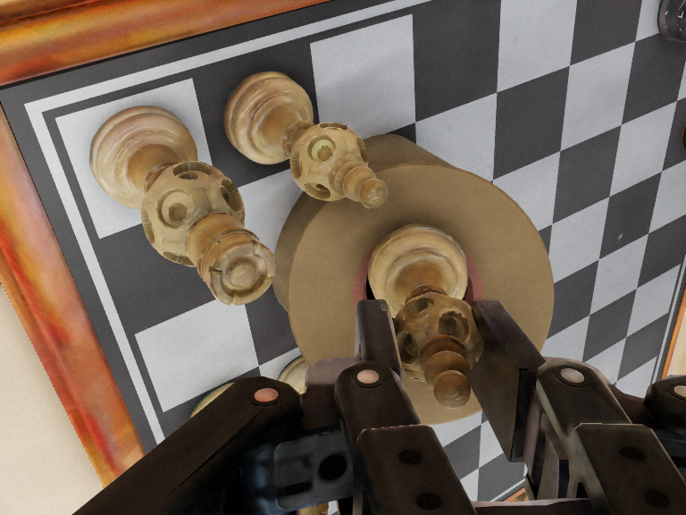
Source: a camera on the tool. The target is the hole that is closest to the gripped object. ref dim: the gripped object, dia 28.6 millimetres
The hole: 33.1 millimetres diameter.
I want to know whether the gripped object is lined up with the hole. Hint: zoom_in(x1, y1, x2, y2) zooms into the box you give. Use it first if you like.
zoom_in(240, 140, 610, 510)
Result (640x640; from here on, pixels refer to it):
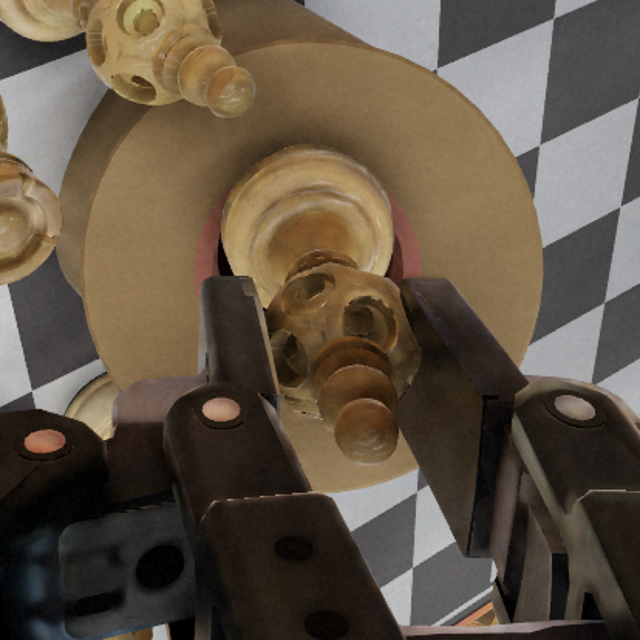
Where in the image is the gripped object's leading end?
(306, 224)
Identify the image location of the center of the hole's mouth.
(307, 271)
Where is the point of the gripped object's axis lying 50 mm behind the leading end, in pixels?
(350, 367)
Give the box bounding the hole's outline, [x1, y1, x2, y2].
[212, 176, 402, 365]
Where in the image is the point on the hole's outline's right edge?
(405, 273)
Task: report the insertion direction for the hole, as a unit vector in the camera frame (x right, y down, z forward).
[0.09, -0.11, 0.99]
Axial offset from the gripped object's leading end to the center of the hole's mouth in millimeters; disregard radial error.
Unclear from nearly end-on: about 0 to 18 mm. A look from the side would settle it.
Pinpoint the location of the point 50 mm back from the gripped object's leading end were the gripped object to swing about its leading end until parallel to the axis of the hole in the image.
(315, 277)
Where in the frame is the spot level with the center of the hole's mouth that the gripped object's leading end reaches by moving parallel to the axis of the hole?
(305, 220)
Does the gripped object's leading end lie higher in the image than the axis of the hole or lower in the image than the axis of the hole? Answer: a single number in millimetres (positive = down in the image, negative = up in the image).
-8.9
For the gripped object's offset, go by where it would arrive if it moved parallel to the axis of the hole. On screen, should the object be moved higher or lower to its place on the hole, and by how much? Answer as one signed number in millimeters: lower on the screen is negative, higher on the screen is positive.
-8.9 mm
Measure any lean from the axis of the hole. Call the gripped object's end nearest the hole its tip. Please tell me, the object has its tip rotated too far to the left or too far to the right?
Too far to the left.
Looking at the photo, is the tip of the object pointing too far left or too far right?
It's pointing too far left.
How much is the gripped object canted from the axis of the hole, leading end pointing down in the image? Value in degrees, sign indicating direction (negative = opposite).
-14
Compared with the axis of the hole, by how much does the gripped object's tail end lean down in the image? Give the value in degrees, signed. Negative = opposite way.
14
